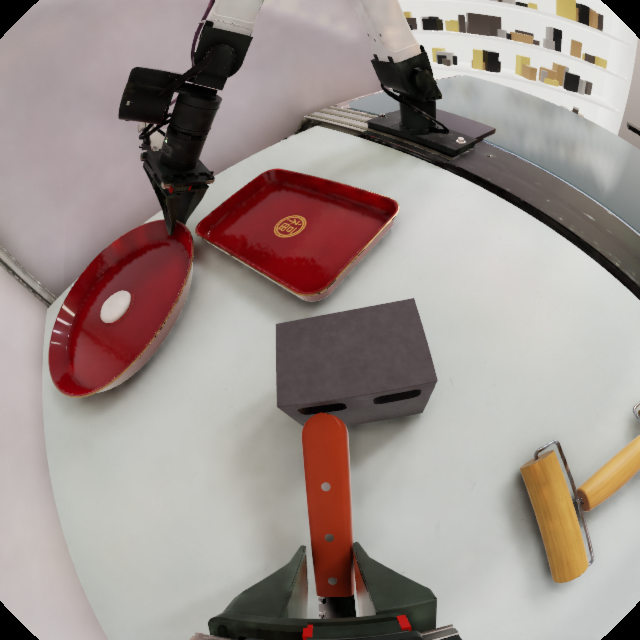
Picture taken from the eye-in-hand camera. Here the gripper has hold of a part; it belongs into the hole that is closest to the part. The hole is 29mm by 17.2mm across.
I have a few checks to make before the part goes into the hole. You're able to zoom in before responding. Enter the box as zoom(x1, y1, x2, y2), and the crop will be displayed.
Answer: zoom(190, 390, 390, 590)
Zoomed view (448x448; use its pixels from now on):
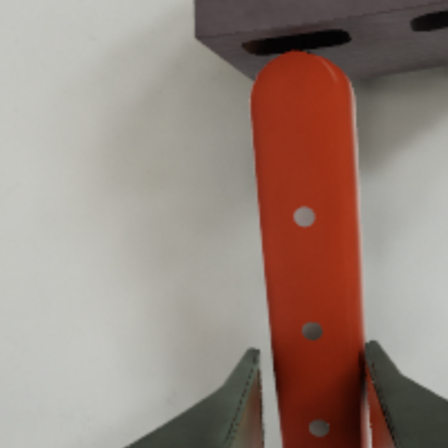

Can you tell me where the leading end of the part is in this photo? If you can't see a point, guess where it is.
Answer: (299, 54)

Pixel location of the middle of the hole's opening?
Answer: (296, 43)

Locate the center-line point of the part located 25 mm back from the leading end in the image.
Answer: (305, 147)

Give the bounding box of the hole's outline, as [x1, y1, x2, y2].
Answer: [241, 29, 351, 55]

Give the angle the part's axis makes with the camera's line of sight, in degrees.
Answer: 81.7

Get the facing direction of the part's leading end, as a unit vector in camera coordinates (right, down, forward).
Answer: [-0.06, -0.89, 0.45]

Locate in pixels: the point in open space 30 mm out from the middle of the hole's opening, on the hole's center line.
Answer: (306, 152)

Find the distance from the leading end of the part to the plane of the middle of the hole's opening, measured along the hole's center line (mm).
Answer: 3.7

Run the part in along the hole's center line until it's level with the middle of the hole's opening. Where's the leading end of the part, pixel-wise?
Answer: (298, 41)

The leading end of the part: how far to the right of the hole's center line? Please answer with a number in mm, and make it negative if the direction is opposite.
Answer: 0.4

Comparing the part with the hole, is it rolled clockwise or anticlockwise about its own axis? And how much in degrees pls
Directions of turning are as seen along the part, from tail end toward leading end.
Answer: 0.2° anticlockwise

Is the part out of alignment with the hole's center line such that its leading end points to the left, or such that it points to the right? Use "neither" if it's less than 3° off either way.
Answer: neither

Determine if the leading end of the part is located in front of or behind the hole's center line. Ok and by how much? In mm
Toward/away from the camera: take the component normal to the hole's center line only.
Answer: Hard to tell from this view: probably between 10.0 mm in front and 0.0 mm. A closer look or another angle would help.

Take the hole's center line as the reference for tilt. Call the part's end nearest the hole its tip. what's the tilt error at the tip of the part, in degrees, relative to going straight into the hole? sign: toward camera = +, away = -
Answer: +6.1°

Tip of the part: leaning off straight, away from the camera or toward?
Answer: Toward
